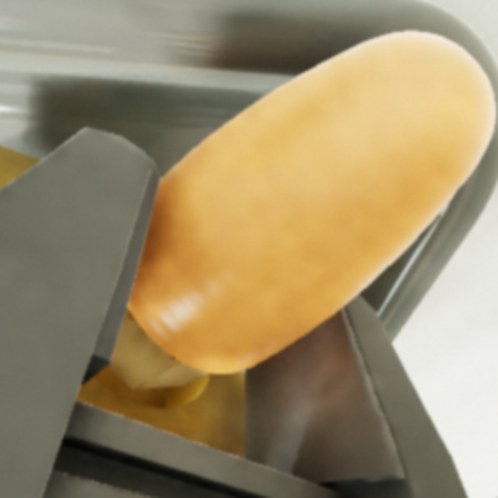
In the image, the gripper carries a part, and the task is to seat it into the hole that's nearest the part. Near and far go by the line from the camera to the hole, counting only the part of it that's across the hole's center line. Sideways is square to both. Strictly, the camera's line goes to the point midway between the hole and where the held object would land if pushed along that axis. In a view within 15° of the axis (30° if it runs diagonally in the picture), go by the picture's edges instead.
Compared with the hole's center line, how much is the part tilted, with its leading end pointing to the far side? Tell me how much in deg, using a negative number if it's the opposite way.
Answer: 13
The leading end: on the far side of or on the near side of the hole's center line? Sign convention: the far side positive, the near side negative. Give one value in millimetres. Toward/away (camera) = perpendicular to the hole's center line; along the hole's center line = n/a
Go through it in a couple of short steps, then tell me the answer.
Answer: Leading end at (147, 324), hole at (142, 328)
Gap along the axis ≈ 4.5 mm
Pushed straight in, it lands at (138, 335)
Its miss has a component of 8.4 px to the near side
Scale that way ≈ 2.72 px/mm
Offset = 8.4 / 2.72 = 3.1 mm
Answer: -3.1
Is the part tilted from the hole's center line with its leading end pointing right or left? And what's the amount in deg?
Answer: 7 deg left
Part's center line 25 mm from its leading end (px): (213, 271)
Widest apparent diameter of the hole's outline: 172 px
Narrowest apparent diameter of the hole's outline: 115 px
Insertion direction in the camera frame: [-0.52, 0.67, 0.53]
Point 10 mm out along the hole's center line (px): (162, 302)
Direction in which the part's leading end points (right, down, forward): [-0.52, 0.47, 0.71]
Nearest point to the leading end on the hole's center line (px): (151, 317)
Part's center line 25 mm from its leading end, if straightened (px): (210, 247)
